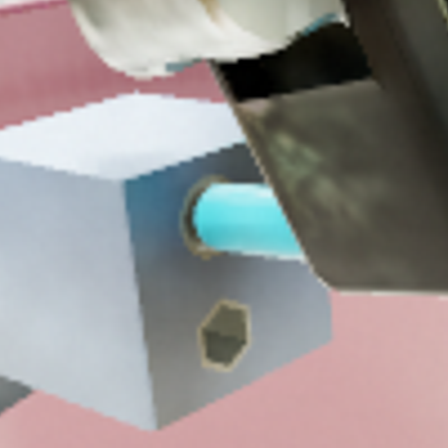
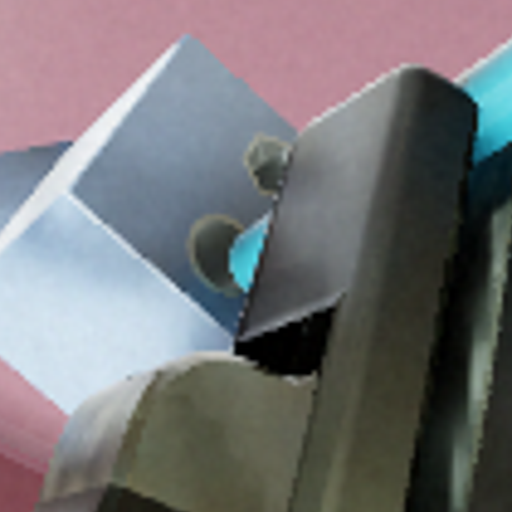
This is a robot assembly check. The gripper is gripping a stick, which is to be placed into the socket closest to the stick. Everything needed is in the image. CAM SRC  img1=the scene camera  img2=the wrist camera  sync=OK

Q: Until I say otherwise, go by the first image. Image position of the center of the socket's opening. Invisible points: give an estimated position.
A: (211, 216)
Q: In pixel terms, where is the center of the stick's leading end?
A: (215, 216)
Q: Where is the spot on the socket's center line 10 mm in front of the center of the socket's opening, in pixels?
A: (275, 229)
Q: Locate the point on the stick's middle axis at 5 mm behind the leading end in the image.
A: (247, 219)
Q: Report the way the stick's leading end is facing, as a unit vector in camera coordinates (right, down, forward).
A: [-0.75, -0.08, 0.66]
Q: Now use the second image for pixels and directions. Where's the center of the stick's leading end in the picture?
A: (255, 266)
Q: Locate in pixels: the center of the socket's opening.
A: (223, 254)
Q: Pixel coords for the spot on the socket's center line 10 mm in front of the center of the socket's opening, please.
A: (273, 217)
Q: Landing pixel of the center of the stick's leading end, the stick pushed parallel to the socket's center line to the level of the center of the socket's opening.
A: (236, 279)
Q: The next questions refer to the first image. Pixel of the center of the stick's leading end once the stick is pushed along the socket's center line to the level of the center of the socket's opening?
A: (192, 211)
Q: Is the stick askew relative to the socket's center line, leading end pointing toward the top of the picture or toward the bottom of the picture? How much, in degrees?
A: 4° down
